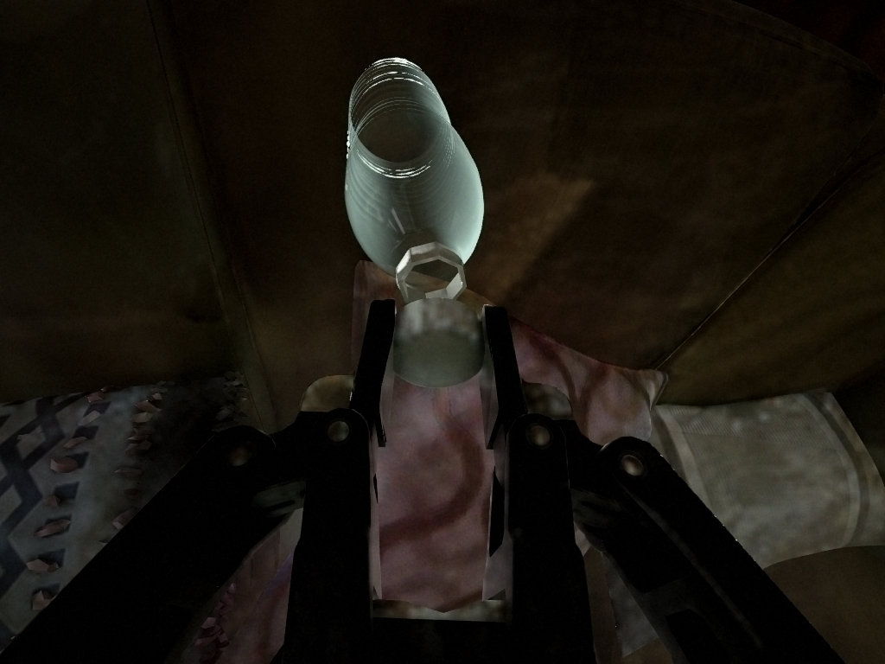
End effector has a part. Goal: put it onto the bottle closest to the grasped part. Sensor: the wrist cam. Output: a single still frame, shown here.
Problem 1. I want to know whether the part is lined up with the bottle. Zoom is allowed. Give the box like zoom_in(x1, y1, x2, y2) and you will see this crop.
zoom_in(360, 200, 520, 360)
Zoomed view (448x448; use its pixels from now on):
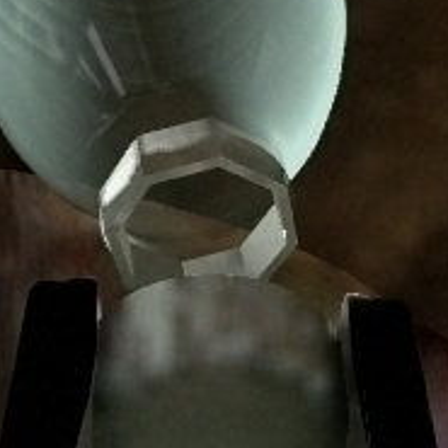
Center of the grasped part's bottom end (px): [213, 370]
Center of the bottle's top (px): [203, 239]
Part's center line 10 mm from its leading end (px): [213, 439]
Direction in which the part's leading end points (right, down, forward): [-0.01, -0.73, 0.69]
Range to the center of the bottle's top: 12.9 cm

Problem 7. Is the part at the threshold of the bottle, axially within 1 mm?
No
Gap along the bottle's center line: 20.6 mm
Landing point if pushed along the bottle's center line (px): [191, 252]
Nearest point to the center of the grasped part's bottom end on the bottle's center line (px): [227, 356]

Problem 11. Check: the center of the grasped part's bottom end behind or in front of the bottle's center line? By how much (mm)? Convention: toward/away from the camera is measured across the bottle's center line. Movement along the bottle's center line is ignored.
Behind, 1.8 mm

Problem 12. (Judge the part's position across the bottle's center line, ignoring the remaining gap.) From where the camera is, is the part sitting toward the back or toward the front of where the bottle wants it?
back
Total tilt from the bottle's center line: 8 deg
